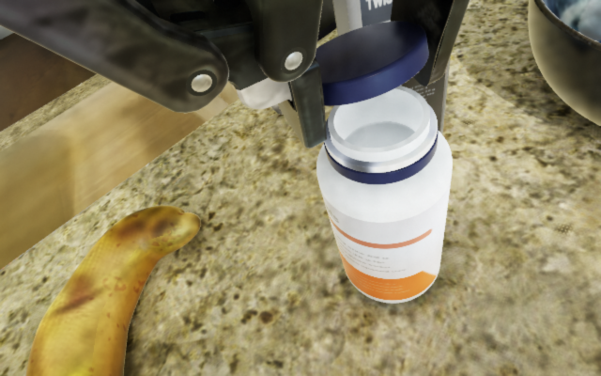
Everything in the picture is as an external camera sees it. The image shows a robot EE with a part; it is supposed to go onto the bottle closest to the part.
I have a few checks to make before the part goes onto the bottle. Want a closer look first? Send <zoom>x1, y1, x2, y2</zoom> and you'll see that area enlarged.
<zoom>260, 0, 460, 200</zoom>
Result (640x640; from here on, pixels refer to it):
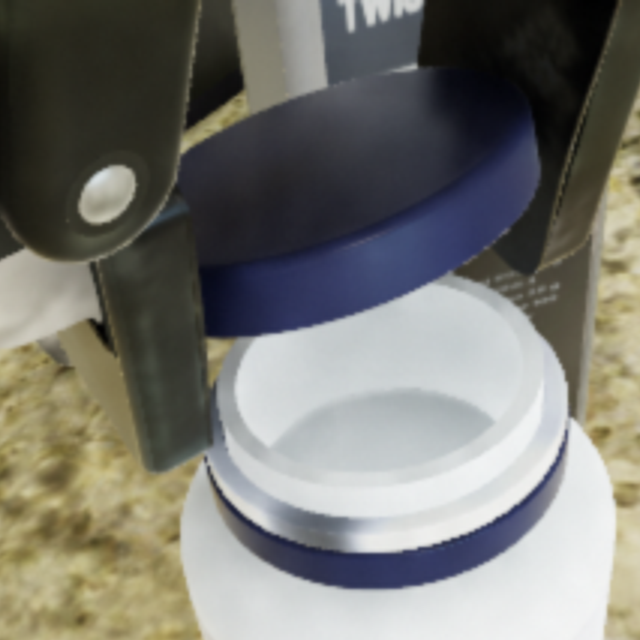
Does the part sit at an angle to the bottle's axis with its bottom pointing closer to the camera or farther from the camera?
Closer
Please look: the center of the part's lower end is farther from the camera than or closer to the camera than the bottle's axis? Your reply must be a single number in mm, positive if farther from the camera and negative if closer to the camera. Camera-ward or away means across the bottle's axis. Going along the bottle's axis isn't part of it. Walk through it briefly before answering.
Bottom at (325, 226), bottle at (375, 370)
Gap along the axis ≈ 17.1 mm
Pushed straight on, it lands at (341, 365)
Its miss has a component of 9.9 px farther from the camera
Scale that way ≈ 6.43 px/mm
Offset = 9.9 / 6.43 = 1.5 mm
Answer: 1.5
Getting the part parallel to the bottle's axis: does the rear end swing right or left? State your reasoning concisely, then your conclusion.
Bottom at (325, 226)
10 mm back along its center line: (296, 123)
If it were straight, that would be at (313, 129)
The difference has a component of 16.6 px left
At about 11.58 px/mm, that's 16.6 / 11.58 = 1.4 mm
Its rear end leans asin(1.4 / 10) = 8° that way, so its bottom points right
Answer: Right
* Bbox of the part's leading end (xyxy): [131, 128, 540, 339]
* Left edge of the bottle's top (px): (215, 392)
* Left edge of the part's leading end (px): (132, 285)
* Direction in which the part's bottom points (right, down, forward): [0.35, 0.73, 0.58]
